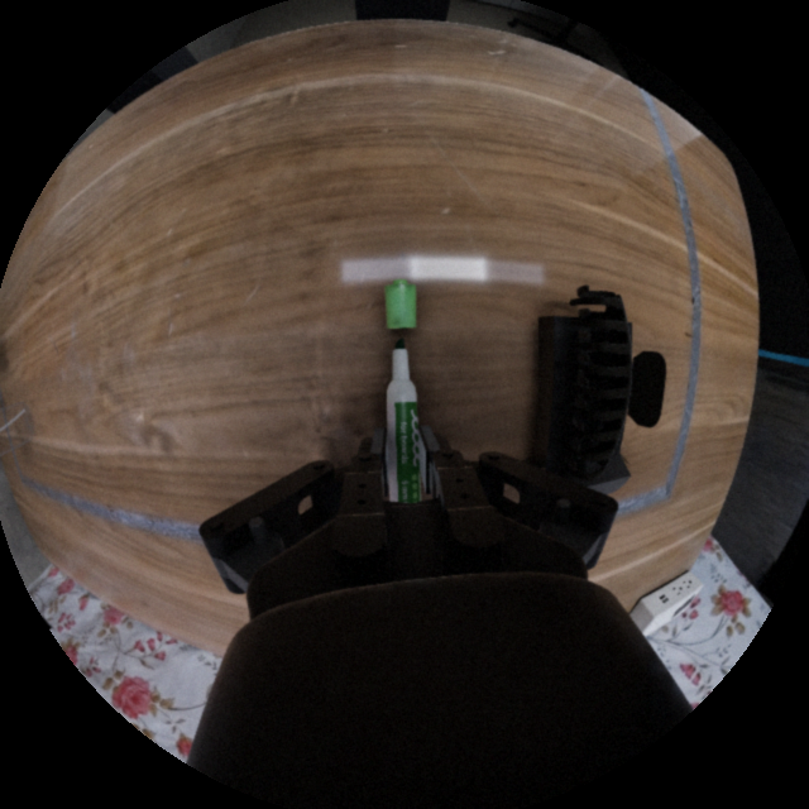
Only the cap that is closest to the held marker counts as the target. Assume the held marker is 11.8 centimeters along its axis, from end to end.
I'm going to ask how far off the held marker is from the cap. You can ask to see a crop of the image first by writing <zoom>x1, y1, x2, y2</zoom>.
<zoom>330, 300, 460, 430</zoom>
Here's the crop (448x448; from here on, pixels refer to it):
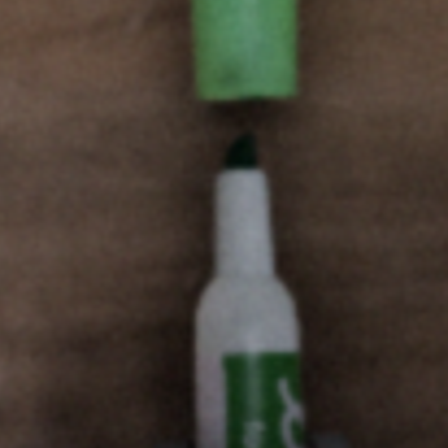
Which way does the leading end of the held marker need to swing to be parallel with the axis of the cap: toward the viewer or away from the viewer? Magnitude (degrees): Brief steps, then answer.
If it were straight, the held marker would be seen about 91° from end-on
It's seen about 77° from end-on
Its tail end leans 91 - 77 = 14° toward the viewer, so its leading end points away from the viewer
So: 14 degrees toward
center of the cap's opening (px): (247, 98)
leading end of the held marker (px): (244, 133)
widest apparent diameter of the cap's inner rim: 60 px
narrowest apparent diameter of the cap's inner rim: 2 px
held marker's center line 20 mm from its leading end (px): (249, 257)
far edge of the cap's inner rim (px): (247, 98)
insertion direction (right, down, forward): [-0.03, -0.97, -0.24]
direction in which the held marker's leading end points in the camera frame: [-0.04, -1.00, 0.00]
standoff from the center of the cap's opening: 5.6 mm
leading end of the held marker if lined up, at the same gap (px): (248, 133)
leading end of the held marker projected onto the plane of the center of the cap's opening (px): (243, 98)
